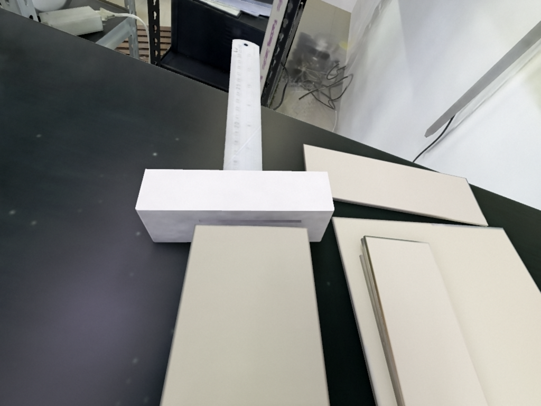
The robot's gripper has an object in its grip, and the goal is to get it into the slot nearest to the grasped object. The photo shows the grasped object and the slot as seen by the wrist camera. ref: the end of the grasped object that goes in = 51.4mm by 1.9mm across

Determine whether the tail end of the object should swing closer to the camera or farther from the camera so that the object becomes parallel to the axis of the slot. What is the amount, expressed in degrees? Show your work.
If it were straight, the object would be seen about 60° from end-on
It's seen about 52° from end-on
Its tail end leans 60 - 52 = 8° closer to the camera, so its leading end points farther from the camera
Answer: 8° farther

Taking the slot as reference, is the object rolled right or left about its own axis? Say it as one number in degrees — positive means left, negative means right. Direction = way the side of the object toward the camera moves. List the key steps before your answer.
Across its leading end, its midline runs from (194,225) to (307,228)
Matched to the slot, that would run from (195,225) to (307,228)
So it's rolled about 1° right
Answer: -1

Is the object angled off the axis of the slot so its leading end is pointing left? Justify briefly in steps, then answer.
Leading end at (251,227)
50 mm back along its center line: (248,341)
If it were straight, that would be at (252,346)
The difference has a component of 3.7 px left
At about 2.82 px/mm, that's 3.7 / 2.82 = 1.3 mm
Its tail end leans asin(1.3 / 50) = 1° that way, so its leading end points right
Answer: no

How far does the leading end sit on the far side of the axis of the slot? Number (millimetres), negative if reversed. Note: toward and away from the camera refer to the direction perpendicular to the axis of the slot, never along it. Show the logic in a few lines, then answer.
Leading end at (251,227), slot at (251,221)
Gap along the axis ≈ 10.1 mm
Pushed straight in, it lands at (251,208)
Its miss has a component of 12.5 px closer to the camera
Scale that way ≈ 1.08 px/mm
Offset = 12.5 / 1.08 = 11.6 mm
Answer: -11.6

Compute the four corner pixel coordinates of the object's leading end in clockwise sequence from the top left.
(194,223), (307,227), (306,230), (195,226)

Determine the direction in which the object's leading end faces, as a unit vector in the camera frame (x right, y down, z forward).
[-0.02, -0.74, 0.67]
